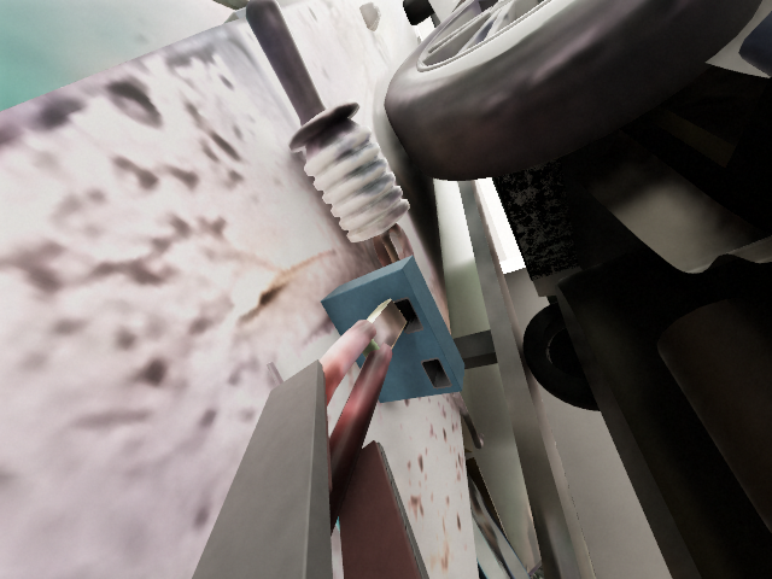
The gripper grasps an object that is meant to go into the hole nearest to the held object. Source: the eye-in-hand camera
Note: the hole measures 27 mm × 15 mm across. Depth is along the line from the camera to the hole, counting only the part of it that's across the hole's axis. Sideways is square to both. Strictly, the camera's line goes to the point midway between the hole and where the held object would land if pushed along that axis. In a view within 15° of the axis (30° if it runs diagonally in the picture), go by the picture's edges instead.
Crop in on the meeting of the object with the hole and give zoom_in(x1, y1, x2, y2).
zoom_in(320, 220, 480, 380)
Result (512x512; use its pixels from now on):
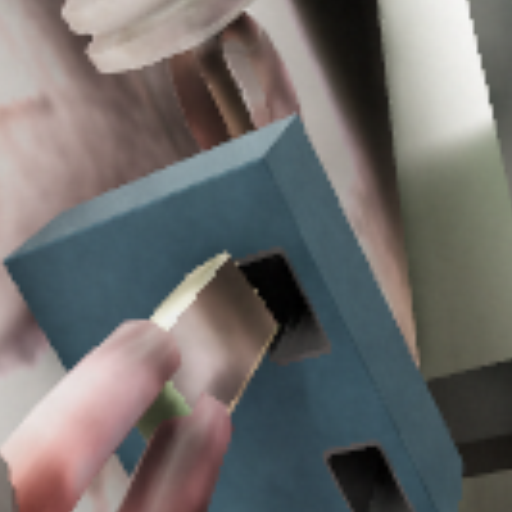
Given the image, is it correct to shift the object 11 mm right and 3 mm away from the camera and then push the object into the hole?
No. Tilt the object's back end 2° left and 3° away from the camera, pivoting on its leading end. Roll it 11° clockwise, as seen from its back end. Then make that move, and slide it straight in.
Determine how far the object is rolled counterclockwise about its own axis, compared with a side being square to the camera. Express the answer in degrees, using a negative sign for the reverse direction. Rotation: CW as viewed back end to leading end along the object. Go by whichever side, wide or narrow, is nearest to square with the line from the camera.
-28
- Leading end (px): [233, 295]
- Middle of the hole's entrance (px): [278, 308]
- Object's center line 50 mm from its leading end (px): [169, 418]
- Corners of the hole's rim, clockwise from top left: [227, 269], [281, 251], [329, 346], [275, 361]
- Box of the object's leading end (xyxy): [192, 251, 273, 336]
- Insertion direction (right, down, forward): [0.31, -0.40, 0.86]
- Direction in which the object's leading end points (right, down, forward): [0.26, -0.37, 0.89]
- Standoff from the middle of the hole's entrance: 9 mm
